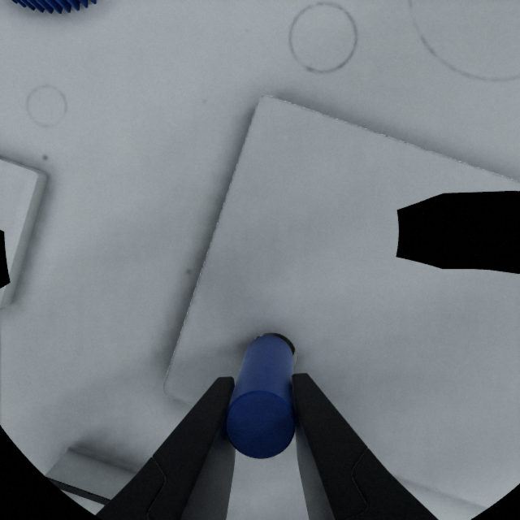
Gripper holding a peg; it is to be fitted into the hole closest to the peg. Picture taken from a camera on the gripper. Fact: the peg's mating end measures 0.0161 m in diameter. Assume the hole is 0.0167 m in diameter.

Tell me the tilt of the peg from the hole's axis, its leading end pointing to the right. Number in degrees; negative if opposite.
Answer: 0
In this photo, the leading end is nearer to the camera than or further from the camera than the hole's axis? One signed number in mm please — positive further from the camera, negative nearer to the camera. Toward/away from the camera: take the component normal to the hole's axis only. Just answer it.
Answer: -0.4
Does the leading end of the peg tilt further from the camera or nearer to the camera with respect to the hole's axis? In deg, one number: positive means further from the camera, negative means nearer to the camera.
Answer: 0
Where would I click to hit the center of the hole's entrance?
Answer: (271, 357)
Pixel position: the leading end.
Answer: (268, 358)
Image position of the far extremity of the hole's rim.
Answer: (269, 382)
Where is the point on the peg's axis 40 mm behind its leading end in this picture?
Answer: (263, 407)
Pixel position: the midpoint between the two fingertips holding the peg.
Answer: (258, 391)
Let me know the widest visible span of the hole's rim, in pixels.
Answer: 50 px
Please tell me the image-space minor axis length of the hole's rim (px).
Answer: 48 px
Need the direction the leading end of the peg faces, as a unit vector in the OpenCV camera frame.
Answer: [0.05, -0.09, 0.99]
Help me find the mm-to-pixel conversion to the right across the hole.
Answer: 3.0
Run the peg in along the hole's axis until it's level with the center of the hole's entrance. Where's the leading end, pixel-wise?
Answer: (269, 356)
